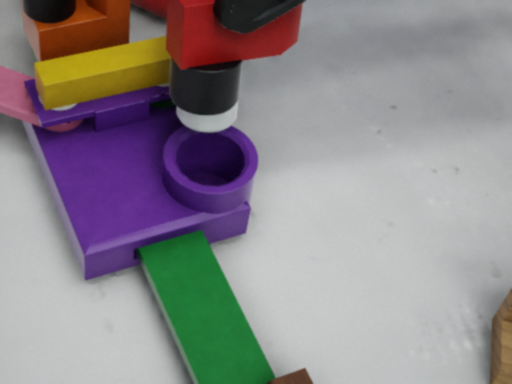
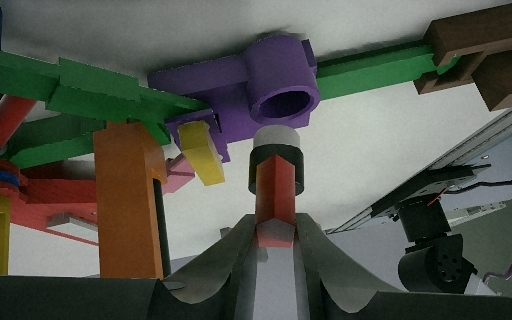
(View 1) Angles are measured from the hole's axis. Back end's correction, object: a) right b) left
a
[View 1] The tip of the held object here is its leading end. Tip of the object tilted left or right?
Right
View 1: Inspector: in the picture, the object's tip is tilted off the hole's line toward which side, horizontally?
Right
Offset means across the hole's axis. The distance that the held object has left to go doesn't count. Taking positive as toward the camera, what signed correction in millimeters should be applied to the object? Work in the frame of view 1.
+6.2 mm
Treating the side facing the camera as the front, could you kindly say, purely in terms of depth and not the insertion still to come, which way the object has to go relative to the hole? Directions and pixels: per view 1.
Toward the front
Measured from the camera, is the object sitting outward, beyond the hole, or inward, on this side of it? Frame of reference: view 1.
Outward
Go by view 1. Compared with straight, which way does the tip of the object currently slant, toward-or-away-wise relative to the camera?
Toward the camera
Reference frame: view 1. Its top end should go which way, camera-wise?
Toward the camera.
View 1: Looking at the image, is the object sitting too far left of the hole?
Yes
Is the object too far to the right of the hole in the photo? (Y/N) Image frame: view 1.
N
